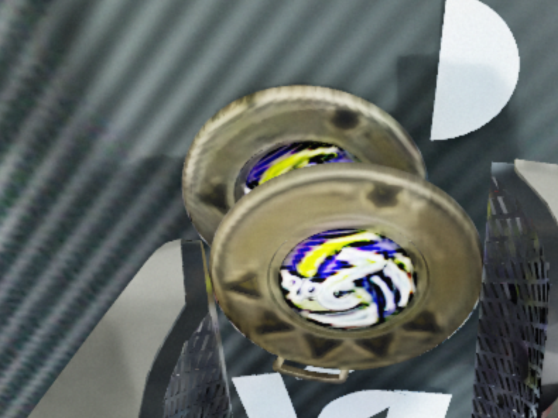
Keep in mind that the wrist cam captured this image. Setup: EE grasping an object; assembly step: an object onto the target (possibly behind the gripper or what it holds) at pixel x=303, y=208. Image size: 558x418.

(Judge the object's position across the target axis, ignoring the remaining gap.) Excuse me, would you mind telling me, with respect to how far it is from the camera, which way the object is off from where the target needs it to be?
Too near the camera
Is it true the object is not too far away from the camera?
Yes
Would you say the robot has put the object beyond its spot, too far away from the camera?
No
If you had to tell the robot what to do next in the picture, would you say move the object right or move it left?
I'd say move it left.
